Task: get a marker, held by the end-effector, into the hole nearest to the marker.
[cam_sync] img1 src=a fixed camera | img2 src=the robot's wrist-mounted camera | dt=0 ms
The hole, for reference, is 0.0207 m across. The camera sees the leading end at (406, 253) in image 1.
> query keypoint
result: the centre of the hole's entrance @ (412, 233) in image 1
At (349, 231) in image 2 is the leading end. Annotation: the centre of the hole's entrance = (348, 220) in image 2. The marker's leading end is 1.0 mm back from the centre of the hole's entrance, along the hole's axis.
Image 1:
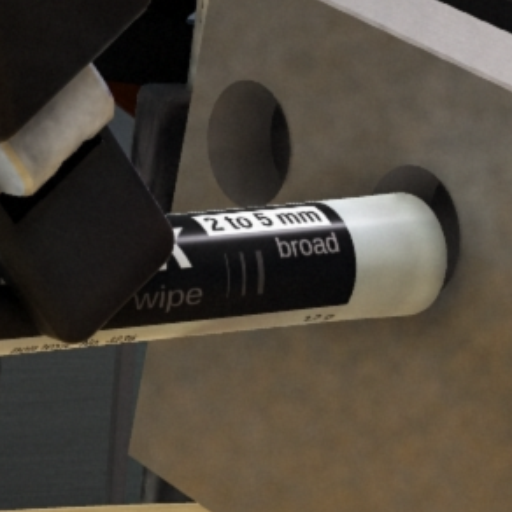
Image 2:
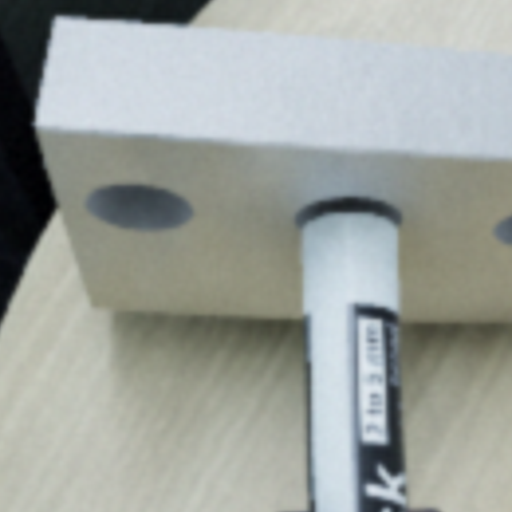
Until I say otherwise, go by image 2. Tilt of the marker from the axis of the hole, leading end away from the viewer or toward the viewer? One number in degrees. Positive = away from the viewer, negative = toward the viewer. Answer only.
1
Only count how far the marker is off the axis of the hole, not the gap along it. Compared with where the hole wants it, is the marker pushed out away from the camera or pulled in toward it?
Pushed out
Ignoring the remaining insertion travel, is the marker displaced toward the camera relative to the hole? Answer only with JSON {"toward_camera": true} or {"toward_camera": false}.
{"toward_camera": false}
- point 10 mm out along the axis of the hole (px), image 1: (362, 238)
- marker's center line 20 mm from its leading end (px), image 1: (304, 263)
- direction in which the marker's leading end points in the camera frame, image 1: [0.75, -0.07, 0.66]
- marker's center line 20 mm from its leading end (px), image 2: (351, 330)
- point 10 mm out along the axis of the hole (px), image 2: (349, 269)
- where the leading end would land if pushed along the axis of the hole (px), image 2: (349, 226)
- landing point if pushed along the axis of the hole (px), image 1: (411, 253)
